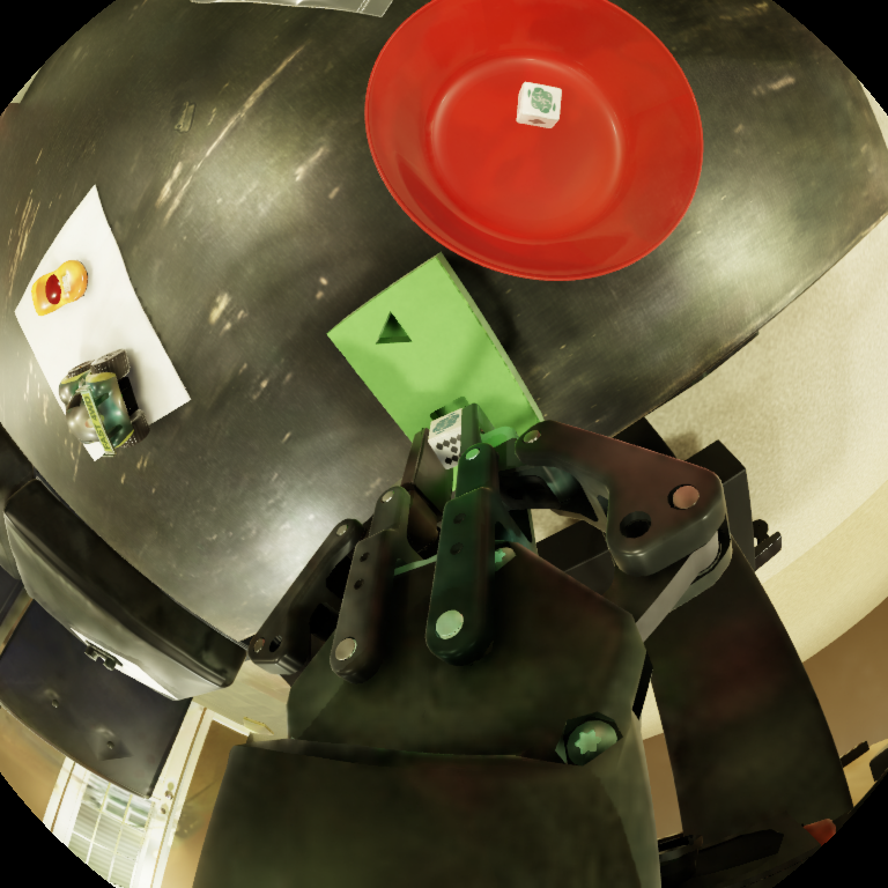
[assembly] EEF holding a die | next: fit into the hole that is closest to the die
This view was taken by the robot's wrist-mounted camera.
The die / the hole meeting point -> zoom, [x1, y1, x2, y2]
[390, 350, 510, 470]
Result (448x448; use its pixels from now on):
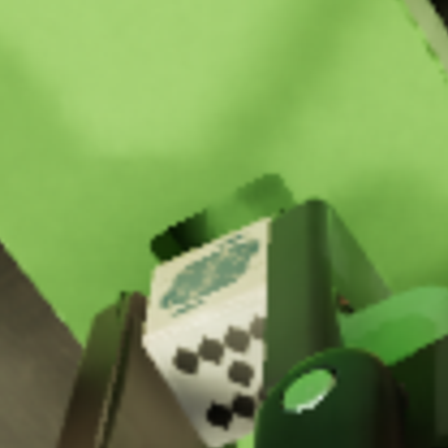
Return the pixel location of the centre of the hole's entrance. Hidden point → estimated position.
(249, 265)
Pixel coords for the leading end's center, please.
(245, 293)
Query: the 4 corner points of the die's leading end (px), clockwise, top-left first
(149, 265), (277, 208), (339, 321), (214, 373)
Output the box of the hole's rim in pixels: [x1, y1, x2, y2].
[143, 169, 353, 354]
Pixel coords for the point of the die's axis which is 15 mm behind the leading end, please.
(242, 367)
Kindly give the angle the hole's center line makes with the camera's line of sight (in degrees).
29°
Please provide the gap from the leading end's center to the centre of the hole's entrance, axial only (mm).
11.5 mm
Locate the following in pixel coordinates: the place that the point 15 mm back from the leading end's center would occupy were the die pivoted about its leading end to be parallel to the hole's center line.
(241, 366)
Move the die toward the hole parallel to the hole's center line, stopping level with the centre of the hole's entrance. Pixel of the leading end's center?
(247, 245)
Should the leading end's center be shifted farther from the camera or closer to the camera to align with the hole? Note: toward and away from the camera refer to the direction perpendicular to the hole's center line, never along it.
Farther
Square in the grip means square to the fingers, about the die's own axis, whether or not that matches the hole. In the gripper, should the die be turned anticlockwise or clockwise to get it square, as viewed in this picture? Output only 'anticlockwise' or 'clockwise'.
anticlockwise
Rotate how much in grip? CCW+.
+5°
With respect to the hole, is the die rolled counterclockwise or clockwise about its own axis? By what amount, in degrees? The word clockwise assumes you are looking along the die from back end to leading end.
Clockwise, 6°
